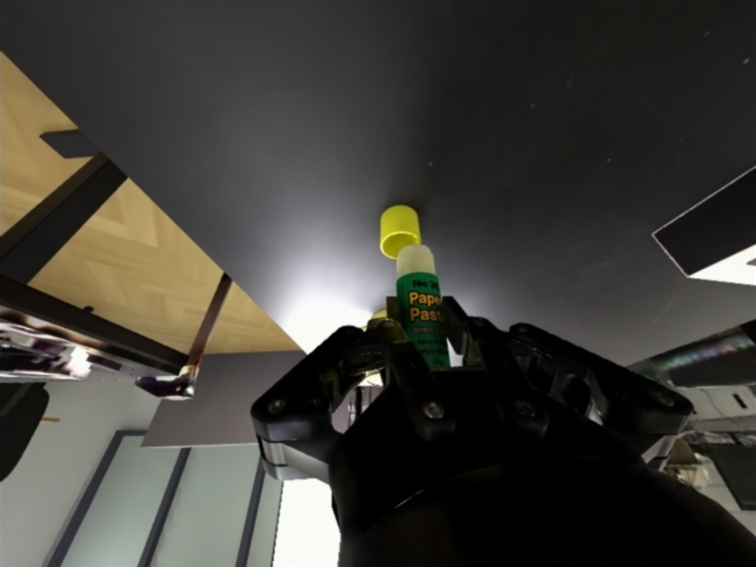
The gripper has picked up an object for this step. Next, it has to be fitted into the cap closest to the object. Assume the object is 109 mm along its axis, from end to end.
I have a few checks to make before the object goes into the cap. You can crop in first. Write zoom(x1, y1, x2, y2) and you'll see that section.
zoom(260, 180, 480, 400)
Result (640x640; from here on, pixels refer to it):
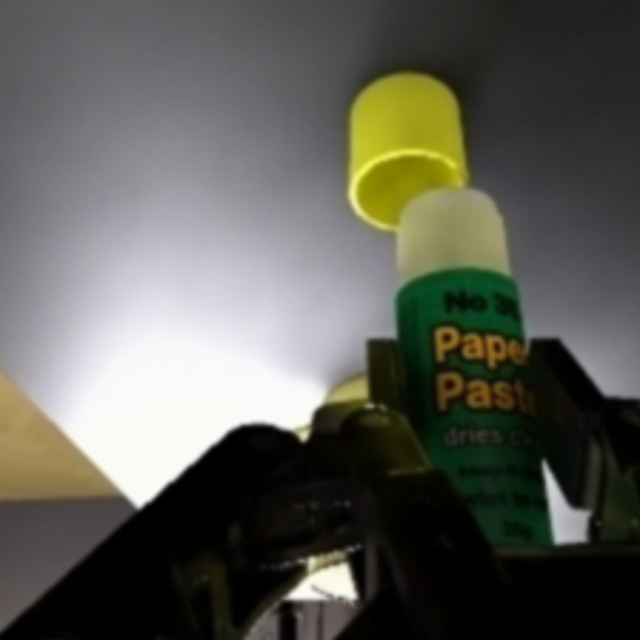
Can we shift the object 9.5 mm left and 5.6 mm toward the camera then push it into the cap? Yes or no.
No. Tilt the object's tail end 7° toward the camera, pivoting on its leading end. Then make that move, and push it straight in.
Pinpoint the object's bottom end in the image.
(447,213)
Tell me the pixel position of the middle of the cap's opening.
(409,193)
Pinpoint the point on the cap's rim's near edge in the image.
(404,154)
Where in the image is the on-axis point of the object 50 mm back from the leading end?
(465,397)
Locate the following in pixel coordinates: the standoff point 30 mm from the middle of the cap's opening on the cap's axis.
(414,289)
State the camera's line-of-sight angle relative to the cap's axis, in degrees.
48°
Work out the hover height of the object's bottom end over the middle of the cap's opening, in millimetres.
3.2 mm
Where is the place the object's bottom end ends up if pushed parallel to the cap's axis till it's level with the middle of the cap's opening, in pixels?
(446,204)
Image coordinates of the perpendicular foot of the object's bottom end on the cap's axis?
(409,202)
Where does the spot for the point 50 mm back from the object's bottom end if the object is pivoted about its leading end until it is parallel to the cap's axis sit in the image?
(464,387)
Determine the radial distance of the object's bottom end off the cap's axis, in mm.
11.0 mm
